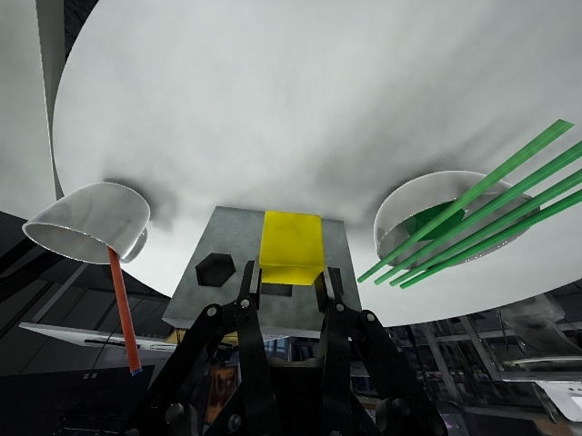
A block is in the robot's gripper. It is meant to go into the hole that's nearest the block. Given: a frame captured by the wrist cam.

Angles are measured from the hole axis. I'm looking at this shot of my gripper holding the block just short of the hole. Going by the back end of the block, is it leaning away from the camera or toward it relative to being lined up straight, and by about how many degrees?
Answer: Toward the camera, 7°
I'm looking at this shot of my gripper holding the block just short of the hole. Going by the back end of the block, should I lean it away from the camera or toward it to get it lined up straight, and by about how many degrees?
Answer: Away from the camera, 7°
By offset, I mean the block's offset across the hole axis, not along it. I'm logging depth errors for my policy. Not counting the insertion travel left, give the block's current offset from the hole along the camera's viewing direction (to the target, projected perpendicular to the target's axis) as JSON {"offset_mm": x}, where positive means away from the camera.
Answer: {"offset_mm": -6}
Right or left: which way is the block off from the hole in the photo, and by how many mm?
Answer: Right, 13 mm
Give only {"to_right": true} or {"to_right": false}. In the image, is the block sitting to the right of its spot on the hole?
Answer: {"to_right": true}
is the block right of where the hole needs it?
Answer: yes
